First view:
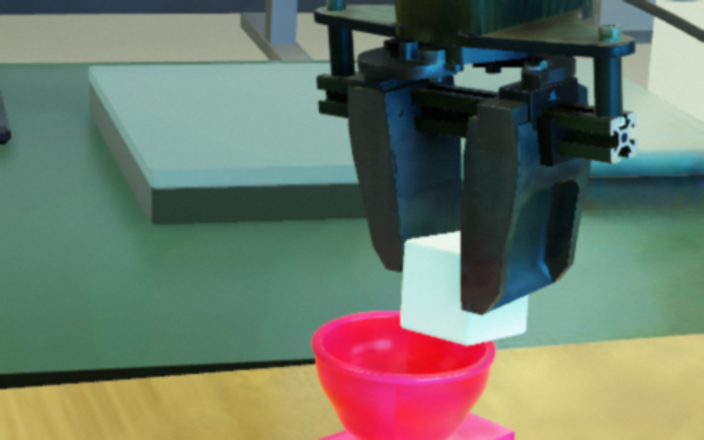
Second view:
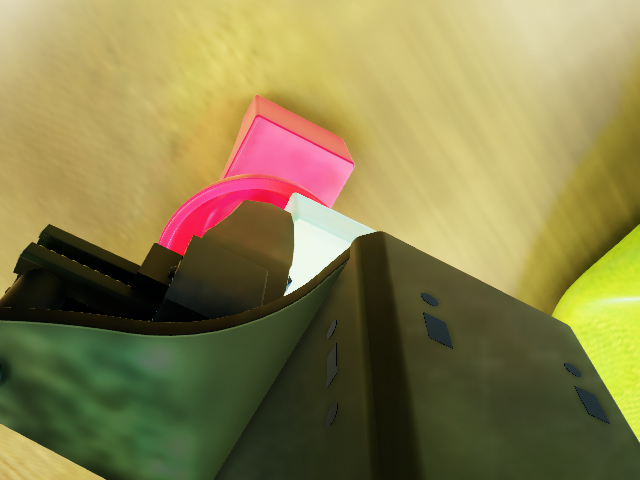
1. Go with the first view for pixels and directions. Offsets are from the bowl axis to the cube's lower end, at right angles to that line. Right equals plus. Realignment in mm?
-14.8 mm
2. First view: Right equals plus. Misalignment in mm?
14.8 mm
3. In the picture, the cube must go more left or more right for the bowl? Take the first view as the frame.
More left
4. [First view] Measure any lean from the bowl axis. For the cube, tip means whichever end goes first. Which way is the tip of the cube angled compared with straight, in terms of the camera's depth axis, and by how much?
Toward the camera, 7°
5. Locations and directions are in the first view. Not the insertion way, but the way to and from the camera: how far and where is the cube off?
2.1 mm too far from the camera
